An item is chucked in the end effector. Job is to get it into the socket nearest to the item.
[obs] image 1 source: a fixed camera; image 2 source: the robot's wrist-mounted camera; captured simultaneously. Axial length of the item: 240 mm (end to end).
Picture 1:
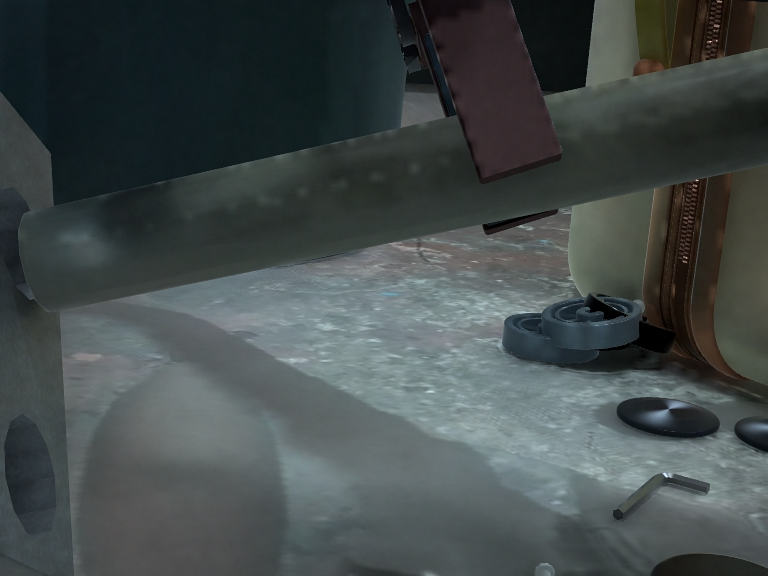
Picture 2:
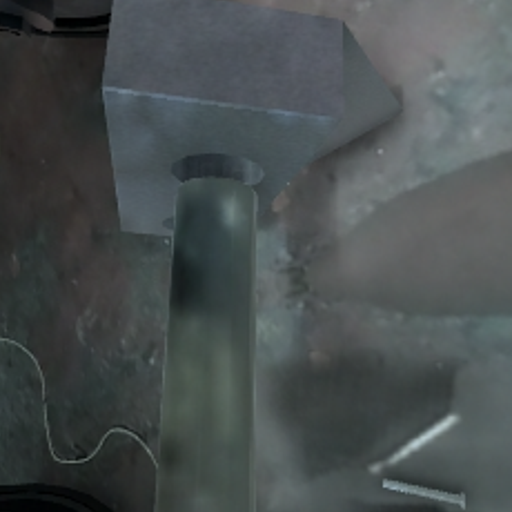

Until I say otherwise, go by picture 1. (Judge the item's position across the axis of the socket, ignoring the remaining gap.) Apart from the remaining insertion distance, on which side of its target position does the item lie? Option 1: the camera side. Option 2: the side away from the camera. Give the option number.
1

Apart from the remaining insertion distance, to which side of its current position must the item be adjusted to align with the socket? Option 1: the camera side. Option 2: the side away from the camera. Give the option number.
2

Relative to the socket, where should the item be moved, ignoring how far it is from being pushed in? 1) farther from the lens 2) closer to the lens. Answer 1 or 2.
1

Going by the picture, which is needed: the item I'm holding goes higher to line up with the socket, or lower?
higher

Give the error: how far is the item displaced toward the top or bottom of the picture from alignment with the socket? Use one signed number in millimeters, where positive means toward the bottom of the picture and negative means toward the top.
+6 mm
